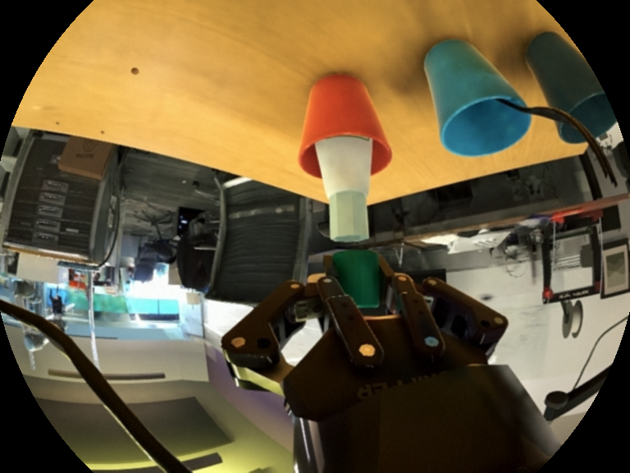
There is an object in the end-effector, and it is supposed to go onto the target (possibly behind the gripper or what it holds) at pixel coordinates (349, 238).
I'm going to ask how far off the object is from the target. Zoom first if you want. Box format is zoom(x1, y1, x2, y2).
zoom(300, 220, 400, 320)
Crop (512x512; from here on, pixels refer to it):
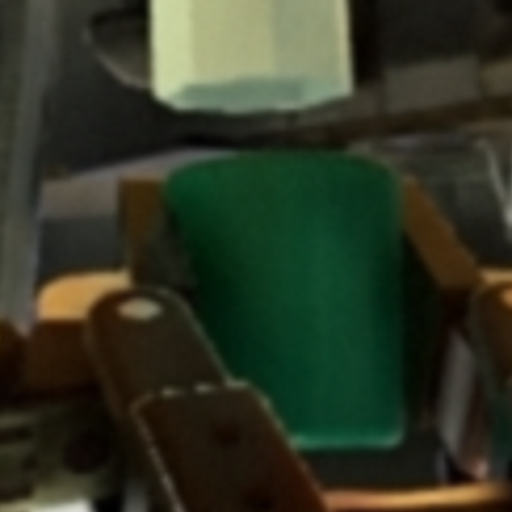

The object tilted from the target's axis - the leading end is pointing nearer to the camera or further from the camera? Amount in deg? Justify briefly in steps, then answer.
If it were straight, the object would be seen about 84° from end-on
It's seen about 77° from end-on
Its tail end leans 84 - 77 = 7° nearer to the camera, so its leading end points further from the camera
Answer: Further, 7 deg

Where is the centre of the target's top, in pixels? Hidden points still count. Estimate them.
(254, 95)

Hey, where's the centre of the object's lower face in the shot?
(282, 176)

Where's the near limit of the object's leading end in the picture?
(282, 145)

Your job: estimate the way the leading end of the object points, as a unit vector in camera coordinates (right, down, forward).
[0.03, -0.95, 0.31]

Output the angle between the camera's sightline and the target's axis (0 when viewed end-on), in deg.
80 deg

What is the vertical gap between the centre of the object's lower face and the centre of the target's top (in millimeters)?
12.1 mm

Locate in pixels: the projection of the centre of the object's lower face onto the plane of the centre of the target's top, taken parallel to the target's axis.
(278, 93)
